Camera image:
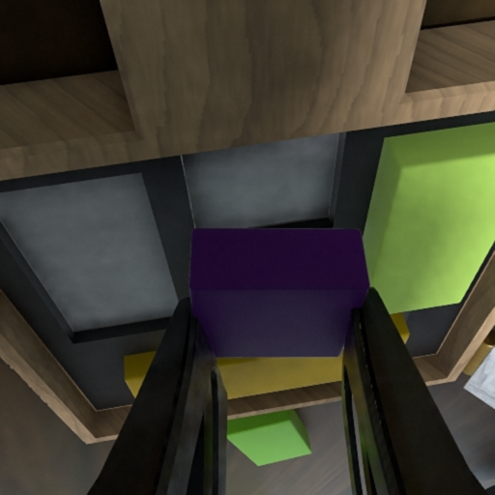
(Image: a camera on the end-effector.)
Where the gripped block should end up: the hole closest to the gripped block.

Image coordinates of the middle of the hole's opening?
(265, 194)

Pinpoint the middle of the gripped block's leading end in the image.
(271, 271)

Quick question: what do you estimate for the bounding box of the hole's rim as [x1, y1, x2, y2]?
[178, 124, 347, 250]

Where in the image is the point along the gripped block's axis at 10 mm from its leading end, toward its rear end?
(273, 321)

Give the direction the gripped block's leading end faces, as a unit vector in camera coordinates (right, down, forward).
[-0.02, -0.83, 0.56]

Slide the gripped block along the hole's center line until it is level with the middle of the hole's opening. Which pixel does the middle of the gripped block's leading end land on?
(256, 201)

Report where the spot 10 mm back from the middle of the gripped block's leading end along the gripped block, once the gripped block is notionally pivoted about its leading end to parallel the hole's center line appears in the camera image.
(282, 319)

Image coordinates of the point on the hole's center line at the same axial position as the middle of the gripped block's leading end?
(281, 263)

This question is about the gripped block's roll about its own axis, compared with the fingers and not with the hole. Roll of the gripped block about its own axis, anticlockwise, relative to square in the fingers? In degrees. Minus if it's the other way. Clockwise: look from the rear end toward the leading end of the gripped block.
-8

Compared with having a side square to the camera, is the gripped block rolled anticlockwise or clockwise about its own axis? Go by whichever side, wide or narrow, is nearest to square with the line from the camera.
clockwise

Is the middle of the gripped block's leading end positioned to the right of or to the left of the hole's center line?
left

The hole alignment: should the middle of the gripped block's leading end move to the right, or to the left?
right

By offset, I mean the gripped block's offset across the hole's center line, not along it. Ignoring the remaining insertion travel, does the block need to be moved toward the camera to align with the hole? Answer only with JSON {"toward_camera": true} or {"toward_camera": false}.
{"toward_camera": true}

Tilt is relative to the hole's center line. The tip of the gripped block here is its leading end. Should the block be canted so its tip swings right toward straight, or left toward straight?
Left

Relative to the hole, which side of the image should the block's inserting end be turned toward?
Left

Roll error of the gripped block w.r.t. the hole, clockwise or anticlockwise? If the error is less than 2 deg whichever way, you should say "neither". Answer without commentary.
clockwise

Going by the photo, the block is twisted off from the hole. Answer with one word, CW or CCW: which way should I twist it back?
CCW

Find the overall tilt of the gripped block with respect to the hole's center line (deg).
8 deg
